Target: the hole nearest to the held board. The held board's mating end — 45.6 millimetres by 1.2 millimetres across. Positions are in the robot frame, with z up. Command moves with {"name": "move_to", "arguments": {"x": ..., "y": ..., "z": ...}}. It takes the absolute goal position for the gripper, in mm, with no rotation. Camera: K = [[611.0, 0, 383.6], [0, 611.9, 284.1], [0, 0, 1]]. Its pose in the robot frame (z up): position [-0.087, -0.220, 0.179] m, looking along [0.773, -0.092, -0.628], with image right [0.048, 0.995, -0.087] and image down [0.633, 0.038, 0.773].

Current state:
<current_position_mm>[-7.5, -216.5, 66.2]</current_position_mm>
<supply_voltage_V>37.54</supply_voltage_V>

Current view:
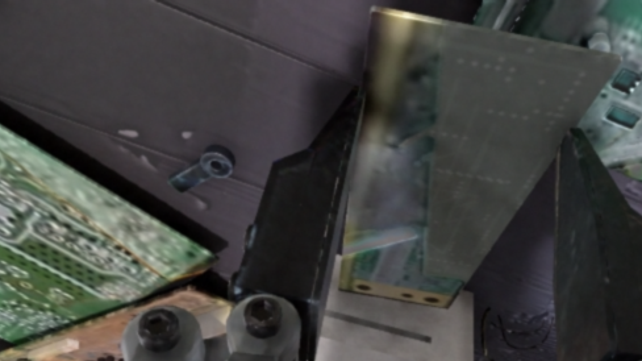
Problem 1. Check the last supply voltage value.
37.54 V
